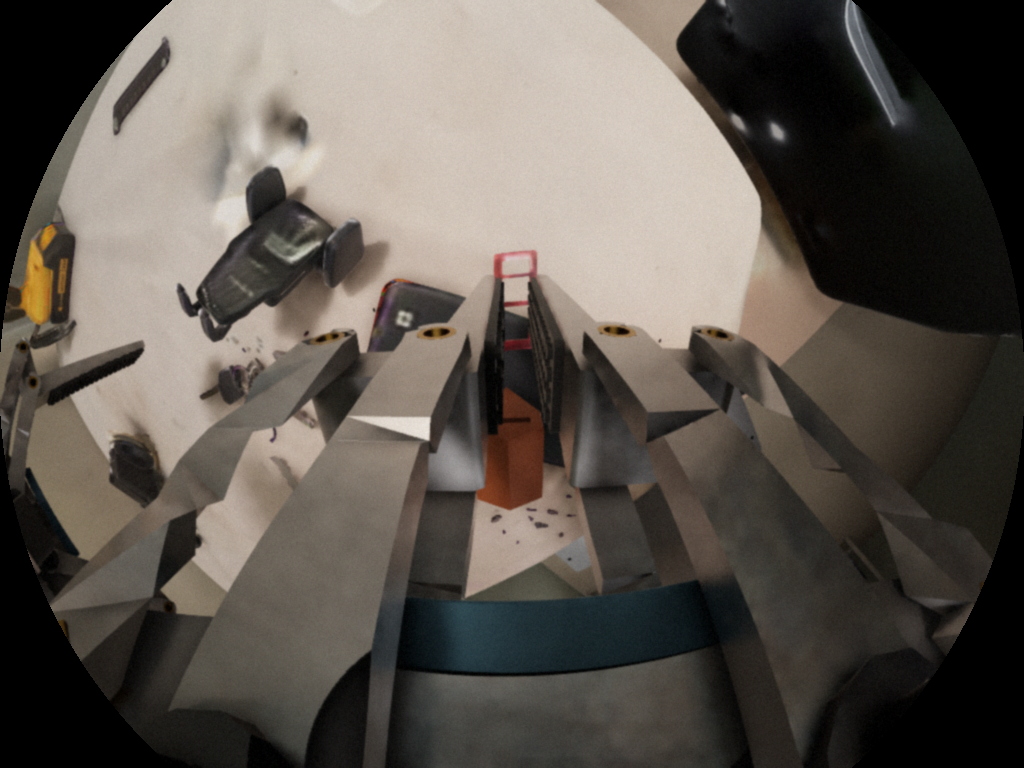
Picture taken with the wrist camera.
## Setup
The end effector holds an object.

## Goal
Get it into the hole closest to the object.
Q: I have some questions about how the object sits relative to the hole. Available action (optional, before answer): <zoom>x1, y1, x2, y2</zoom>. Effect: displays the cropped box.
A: <zoom>370, 170, 660, 460</zoom>
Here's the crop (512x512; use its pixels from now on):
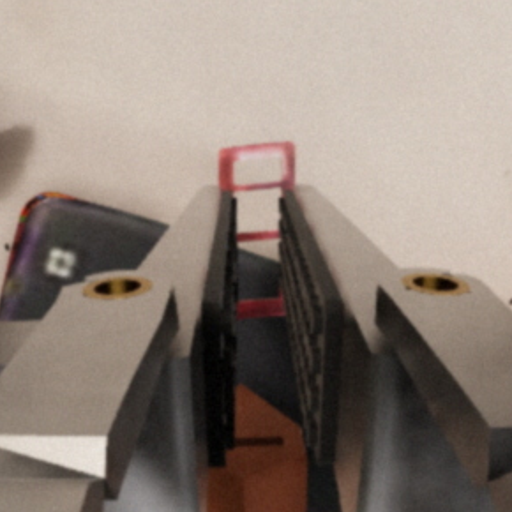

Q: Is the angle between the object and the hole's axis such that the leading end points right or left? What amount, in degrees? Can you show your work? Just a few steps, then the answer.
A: Leading end at [256, 317]
30 mm back along its center line: [252, 186]
If it were straight, that would be at [254, 184]
The difference has a component of 1.9 px left
At about 4.68 px/mm, that's 1.9 / 4.68 = 0.4 mm
Its back end leans asin(0.4 / 30) = 1° that way, so its leading end points right
So: Right, 1°

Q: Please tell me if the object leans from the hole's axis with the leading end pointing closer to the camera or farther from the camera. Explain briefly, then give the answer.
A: If it were straight, the object would be seen about 75° from end-on
It's seen about 68° from end-on
Its back end leans 75 - 68 = 7° closer to the camera, so its leading end points farther from the camera
So: Farther

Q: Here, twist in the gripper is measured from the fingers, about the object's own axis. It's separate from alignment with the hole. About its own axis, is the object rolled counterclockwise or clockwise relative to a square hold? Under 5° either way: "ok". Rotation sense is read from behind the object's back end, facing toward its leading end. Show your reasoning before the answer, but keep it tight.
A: Across its leading end, its midline runs from [221, 320] to [291, 315]
Square in the fingers, that would run from [221, 318] to [292, 316]
So it's rolled about 7° counterclockwise
So: Counterclockwise

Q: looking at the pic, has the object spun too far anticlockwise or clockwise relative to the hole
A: anticlockwise

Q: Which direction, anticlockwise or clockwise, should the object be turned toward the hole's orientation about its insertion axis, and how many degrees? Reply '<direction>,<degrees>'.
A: clockwise,6

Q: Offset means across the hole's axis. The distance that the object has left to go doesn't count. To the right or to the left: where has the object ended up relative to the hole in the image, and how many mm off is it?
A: To the right, 4.0 mm

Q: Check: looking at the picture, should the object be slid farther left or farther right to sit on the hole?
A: Farther left

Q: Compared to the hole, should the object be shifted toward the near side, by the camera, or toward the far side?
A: Toward the far side, 5.9 mm.

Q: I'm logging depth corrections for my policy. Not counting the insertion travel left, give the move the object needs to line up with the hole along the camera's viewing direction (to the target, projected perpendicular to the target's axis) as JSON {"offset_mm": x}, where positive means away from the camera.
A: {"offset_mm": 5.9}

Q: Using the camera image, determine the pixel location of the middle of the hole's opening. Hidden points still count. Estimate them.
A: [242, 442]

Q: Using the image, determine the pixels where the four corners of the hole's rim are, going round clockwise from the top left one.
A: [202, 438], [282, 436], [284, 445], [201, 447]

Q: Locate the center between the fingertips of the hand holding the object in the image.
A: [257, 237]

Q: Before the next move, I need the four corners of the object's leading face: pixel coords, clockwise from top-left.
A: [220, 319], [291, 314], [292, 315], [221, 321]

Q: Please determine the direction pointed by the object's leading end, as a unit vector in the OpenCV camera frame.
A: [0.03, 0.88, 0.46]

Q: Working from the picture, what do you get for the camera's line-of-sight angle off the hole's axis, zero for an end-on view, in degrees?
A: 64°

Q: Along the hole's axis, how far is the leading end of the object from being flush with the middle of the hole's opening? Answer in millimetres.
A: 34.0 mm

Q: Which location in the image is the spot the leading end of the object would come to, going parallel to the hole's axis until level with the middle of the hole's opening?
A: [258, 452]
